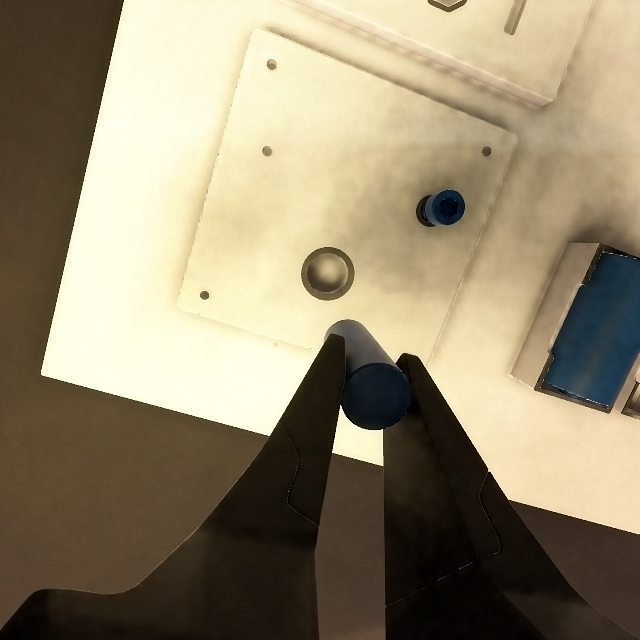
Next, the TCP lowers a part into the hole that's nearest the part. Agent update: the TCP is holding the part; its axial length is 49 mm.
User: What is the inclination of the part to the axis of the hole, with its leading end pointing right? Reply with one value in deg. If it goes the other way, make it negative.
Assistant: 1
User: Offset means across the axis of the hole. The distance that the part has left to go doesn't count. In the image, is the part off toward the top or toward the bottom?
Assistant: Bottom
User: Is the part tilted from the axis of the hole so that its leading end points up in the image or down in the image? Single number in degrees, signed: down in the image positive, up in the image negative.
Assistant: 0
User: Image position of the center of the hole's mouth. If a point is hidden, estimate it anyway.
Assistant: (328, 274)
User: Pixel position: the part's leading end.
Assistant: (346, 342)
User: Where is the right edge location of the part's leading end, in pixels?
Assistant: (370, 341)
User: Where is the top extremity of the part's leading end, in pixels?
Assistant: (347, 318)
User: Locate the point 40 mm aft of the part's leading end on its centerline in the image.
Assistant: (368, 383)
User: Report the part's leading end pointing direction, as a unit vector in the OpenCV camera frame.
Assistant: [-0.07, -0.20, 0.98]
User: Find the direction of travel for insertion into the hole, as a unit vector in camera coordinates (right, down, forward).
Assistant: [-0.08, -0.21, 0.97]
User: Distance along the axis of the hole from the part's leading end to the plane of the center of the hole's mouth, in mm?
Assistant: Hard to tell when looking along the axis: roughly 27 to 45 mm. A side view would help.
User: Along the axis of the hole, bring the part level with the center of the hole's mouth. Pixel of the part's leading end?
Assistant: (334, 320)
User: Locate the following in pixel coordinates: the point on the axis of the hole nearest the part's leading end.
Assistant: (339, 284)
